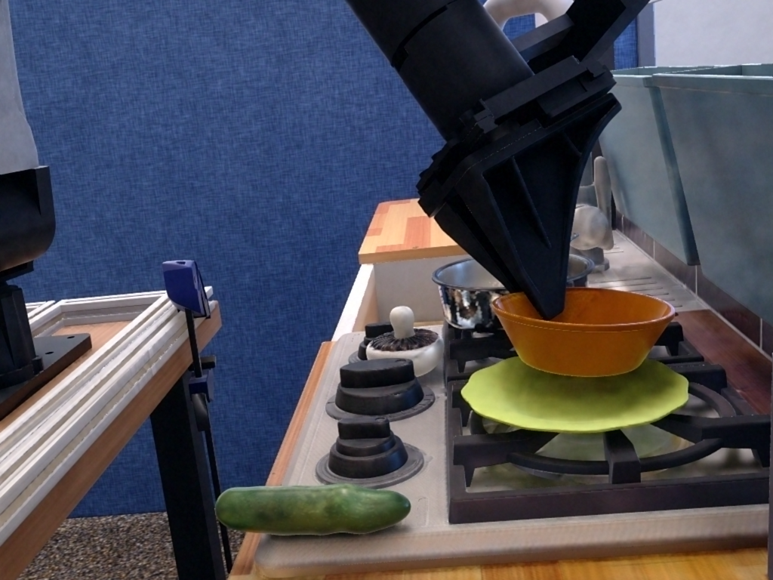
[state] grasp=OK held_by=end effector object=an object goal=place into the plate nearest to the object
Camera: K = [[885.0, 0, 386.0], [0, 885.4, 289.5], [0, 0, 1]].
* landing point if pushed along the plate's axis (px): (580, 374)

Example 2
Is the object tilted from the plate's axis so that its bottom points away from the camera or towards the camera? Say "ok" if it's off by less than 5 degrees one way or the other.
ok

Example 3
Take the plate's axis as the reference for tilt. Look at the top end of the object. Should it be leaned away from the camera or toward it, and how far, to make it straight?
Toward the camera, 4 degrees

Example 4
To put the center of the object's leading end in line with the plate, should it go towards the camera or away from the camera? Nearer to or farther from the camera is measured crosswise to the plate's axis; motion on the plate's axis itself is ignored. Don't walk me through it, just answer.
towards
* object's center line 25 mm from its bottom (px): (581, 307)

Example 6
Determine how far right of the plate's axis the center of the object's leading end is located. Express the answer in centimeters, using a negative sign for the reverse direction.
-0.08
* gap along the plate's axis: 0.63 cm
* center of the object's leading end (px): (579, 361)
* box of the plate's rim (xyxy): [491, 358, 678, 424]
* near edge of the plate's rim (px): (585, 424)
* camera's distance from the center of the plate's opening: 39.9 cm

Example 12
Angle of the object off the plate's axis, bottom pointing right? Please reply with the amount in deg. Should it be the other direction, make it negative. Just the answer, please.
-5
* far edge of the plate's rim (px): (581, 358)
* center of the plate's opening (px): (582, 388)
